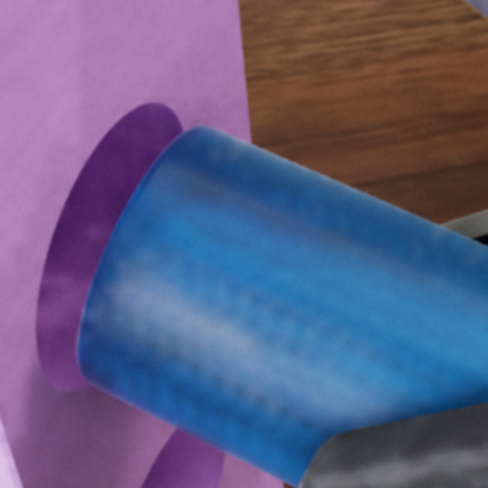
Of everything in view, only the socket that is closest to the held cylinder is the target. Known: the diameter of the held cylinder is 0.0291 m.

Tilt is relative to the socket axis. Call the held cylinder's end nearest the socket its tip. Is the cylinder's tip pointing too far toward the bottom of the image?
No

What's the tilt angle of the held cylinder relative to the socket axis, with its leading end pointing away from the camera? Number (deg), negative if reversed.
-6.8

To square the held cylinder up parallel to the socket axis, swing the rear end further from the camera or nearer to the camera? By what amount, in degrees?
nearer, 6.8 degrees

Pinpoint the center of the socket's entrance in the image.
[116, 248]

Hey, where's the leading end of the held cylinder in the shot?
[143, 252]

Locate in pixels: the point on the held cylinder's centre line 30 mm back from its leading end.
[415, 378]

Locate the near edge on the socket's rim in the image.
[55, 227]

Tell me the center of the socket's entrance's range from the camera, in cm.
17.1 cm

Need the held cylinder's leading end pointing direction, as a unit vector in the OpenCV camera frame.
[-0.86, -0.40, 0.32]

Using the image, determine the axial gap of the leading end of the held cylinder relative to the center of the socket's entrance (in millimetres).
3.0 mm

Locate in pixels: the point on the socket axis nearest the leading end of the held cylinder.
[141, 257]

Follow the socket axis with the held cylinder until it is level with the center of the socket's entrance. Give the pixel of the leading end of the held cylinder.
[118, 243]

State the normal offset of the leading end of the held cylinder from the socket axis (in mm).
0.6 mm
